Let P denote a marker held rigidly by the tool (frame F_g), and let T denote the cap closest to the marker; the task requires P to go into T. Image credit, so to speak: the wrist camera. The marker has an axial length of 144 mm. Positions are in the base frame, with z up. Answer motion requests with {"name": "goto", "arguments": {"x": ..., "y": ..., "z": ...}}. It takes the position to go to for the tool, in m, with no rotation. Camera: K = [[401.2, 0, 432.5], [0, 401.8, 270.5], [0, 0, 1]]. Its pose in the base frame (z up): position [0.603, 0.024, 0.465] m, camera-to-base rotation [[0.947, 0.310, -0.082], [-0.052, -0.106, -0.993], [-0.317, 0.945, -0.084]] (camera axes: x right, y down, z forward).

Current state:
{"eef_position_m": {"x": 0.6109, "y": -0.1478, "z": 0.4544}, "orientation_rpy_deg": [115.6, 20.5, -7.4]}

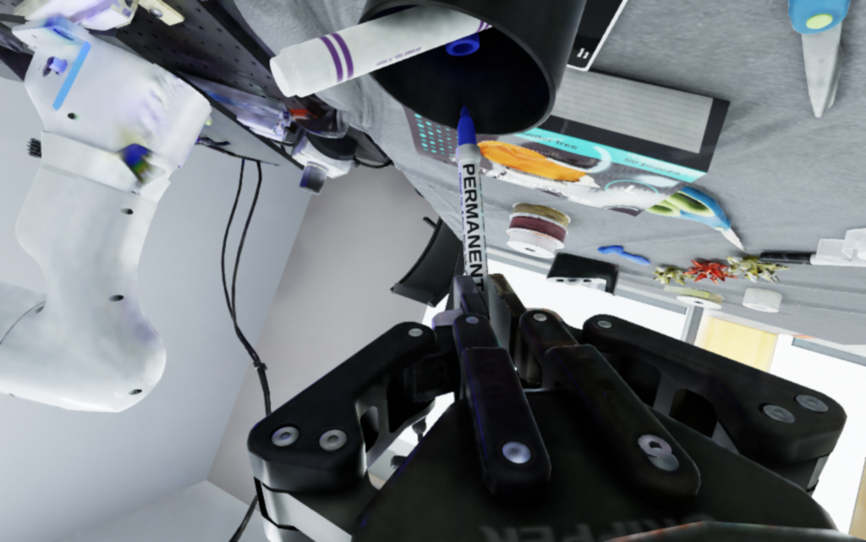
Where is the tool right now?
{"x": 0.6109, "y": -0.1478, "z": 0.4544}
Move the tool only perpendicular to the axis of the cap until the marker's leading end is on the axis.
{"name": "goto", "arguments": {"x": 0.6123, "y": -0.1477, "z": 0.4538}}
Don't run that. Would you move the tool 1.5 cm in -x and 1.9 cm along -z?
{"name": "goto", "arguments": {"x": 0.5959, "y": -0.1478, "z": 0.4354}}
